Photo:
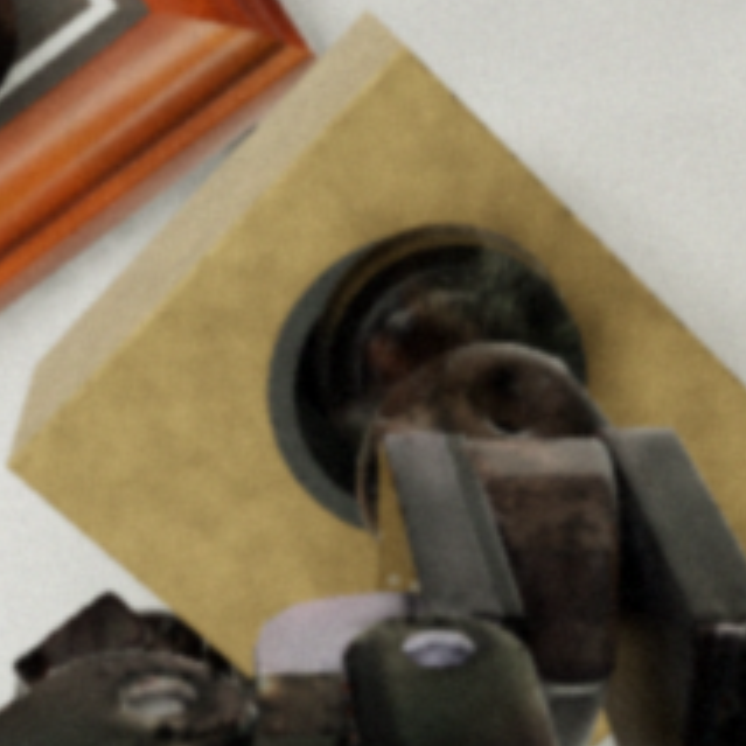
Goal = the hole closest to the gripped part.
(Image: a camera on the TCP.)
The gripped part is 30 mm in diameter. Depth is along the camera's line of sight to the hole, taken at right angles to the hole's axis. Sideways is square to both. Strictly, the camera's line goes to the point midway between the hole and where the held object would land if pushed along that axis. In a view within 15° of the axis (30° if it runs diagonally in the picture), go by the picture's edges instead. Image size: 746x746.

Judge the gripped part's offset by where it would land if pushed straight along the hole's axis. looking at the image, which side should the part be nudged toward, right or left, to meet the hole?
left
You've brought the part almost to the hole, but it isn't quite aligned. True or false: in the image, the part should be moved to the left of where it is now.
True
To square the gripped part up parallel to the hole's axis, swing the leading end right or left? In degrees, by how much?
0 degrees
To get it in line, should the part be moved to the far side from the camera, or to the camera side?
To the far side from the camera, 4 mm.
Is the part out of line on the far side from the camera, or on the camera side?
On the camera side, 4 mm.
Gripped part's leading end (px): (442, 349)
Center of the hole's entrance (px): (427, 390)
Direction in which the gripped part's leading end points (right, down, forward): [-0.02, -0.35, 0.94]
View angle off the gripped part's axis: 16 degrees
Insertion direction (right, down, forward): [-0.01, -0.35, 0.94]
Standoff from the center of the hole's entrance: 1 mm
